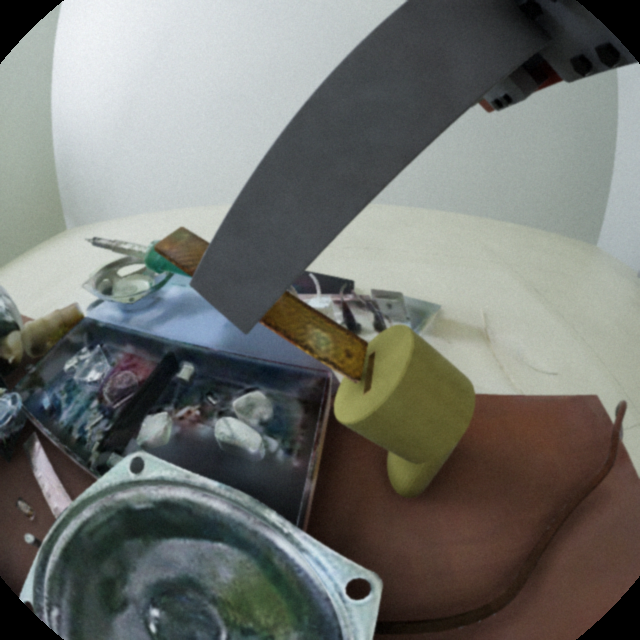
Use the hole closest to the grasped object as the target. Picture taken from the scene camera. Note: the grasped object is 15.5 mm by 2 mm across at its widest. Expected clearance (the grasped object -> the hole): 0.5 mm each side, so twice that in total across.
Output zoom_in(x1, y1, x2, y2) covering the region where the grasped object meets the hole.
zoom_in(240, 260, 420, 440)
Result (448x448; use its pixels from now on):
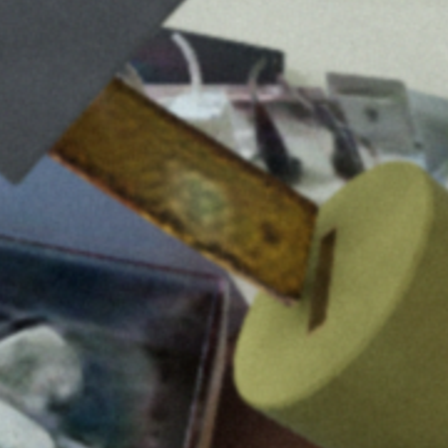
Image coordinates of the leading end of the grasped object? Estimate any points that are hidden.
[310, 259]
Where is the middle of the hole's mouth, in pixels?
[323, 277]
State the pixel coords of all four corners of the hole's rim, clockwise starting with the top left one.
[320, 239], [337, 225], [325, 322], [306, 335]
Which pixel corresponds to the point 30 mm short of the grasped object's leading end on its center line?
[97, 125]
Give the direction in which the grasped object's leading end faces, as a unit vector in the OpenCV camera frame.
[0.84, 0.53, 0.08]
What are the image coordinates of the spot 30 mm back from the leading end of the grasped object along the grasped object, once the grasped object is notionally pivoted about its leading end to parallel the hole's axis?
[106, 110]
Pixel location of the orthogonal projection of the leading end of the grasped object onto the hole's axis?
[317, 272]
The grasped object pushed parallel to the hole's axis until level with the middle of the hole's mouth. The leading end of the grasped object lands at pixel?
[316, 263]
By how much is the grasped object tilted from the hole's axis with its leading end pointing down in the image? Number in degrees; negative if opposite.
-3.9
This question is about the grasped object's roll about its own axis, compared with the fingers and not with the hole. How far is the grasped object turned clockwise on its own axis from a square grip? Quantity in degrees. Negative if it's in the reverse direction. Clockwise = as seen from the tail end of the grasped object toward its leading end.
+10.2
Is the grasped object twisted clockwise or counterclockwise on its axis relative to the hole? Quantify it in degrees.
clockwise, 10.4°
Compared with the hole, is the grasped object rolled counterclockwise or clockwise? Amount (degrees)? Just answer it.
clockwise, 10.4°
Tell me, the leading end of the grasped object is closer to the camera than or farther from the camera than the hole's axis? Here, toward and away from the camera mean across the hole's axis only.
farther
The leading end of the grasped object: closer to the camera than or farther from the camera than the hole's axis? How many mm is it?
farther, 4.1 mm
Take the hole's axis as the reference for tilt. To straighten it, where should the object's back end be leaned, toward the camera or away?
It should be leaned toward the camera.
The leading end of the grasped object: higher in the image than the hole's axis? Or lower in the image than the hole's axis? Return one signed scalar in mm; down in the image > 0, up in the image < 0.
-0.9
